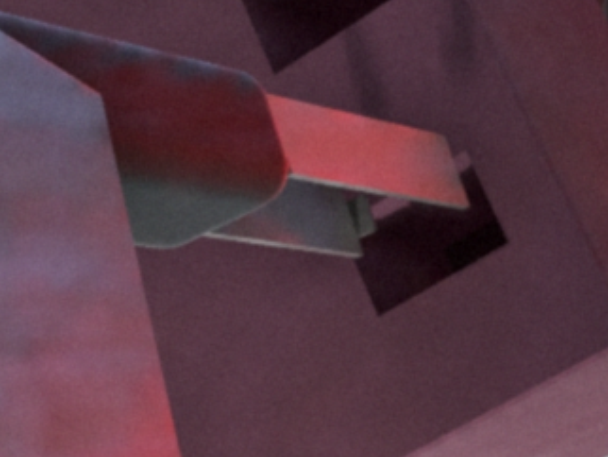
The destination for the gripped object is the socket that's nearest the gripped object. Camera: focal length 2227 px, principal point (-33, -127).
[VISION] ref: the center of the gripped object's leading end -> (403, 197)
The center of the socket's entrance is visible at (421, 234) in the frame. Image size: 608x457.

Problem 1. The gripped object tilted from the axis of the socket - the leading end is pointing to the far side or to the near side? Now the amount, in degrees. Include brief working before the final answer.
Leading end at (403, 197)
30 mm back along its center line: (191, 158)
If it were straight, that would be at (189, 145)
The difference has a component of 5.2 px to the near side
At about 11.89 px/mm, that's 5.2 / 11.89 = 0.4 mm
Its tail end leans asin(0.4 / 30) = 1° that way, so its leading end points to the far side
Final answer: 1° to the far side
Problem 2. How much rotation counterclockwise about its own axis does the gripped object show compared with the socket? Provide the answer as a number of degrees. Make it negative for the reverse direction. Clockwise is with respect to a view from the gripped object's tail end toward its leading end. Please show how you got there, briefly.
Across its leading end, its midline runs from (391, 162) to (415, 233)
Matched to the socket, that would run from (387, 164) to (419, 231)
So it's rolled about 6° clockwise
Final answer: -6
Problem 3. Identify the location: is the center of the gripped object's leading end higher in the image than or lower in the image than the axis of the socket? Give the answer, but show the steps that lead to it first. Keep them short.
Leading end at (403, 197), socket at (421, 234)
Gap along the axis ≈ 4.3 mm
Pushed straight in, it lands at (429, 203)
Its miss has a component of 31.4 px toward the top of the picture
Scale that way ≈ 12.48 px/mm
Offset = 31.4 / 12.48 = 2.5 mm
Final answer: higher
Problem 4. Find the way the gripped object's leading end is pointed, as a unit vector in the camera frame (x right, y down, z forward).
[0.63, 0.20, 0.75]
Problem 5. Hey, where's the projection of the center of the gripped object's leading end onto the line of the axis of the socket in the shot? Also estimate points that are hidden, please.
(395, 228)
